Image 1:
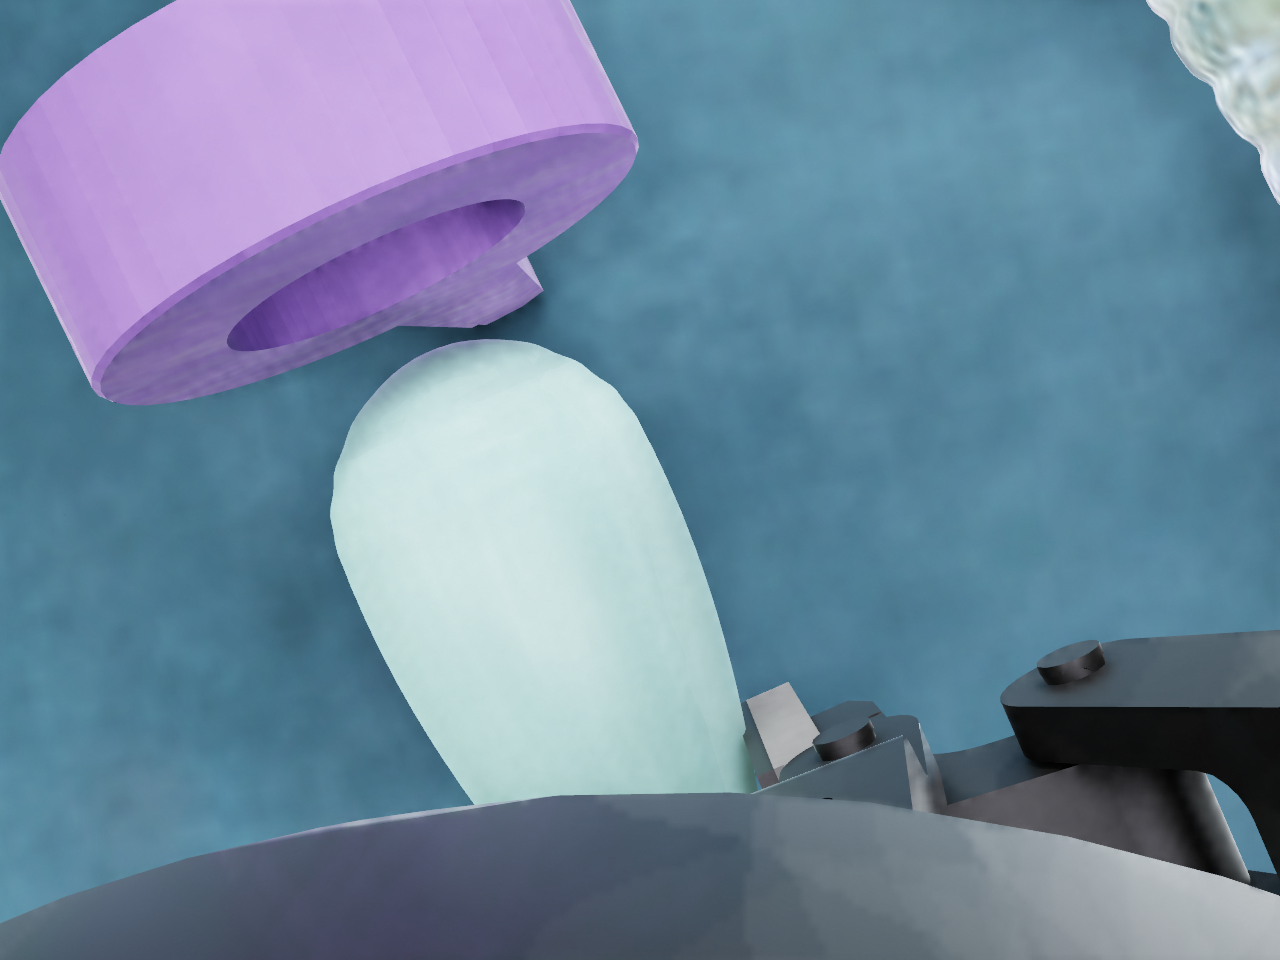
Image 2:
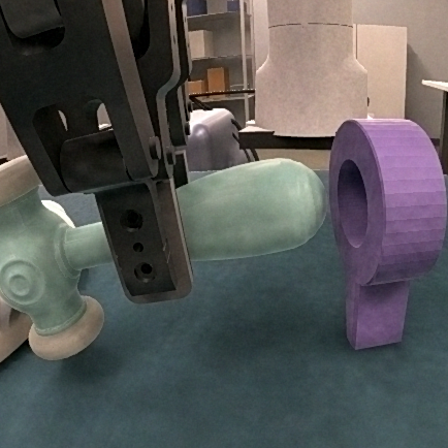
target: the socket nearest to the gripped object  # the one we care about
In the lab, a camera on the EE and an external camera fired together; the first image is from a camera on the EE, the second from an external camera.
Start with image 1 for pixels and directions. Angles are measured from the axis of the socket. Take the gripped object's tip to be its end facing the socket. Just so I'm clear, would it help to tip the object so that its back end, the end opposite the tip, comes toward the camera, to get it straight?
Yes

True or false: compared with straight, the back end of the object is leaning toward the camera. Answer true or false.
false

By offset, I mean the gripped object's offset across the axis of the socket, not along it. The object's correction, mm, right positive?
-1 mm

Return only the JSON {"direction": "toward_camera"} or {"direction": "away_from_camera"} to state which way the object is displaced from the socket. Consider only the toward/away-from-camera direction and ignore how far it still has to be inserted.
{"direction": "toward_camera"}
